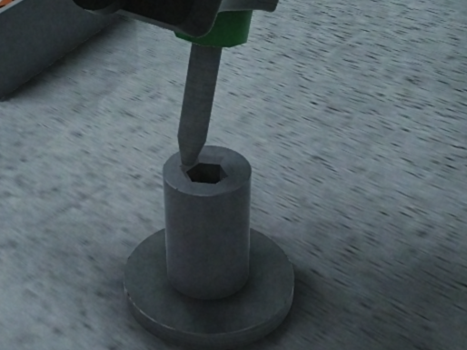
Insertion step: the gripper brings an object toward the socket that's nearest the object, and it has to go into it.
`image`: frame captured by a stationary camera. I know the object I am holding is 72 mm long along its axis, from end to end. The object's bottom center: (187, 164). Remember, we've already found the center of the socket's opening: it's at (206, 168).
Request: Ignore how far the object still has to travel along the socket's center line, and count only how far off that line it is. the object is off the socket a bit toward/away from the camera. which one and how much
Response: toward, 3 mm
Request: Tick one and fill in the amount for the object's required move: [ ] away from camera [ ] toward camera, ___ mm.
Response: Away from camera, 3 mm
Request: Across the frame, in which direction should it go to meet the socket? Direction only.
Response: right
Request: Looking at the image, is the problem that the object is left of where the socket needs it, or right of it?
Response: It's left of it.
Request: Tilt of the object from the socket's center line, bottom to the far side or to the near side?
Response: near side
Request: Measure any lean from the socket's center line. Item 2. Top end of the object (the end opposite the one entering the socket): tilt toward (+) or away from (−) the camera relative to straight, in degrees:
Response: -9°
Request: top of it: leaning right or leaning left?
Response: right
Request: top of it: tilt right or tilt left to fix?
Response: left
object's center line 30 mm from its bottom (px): (207, 44)
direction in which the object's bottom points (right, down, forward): [-0.11, 0.89, 0.44]
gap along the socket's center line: 3 mm
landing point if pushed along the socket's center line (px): (187, 175)
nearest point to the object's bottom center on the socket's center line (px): (206, 157)
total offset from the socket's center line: 5 mm
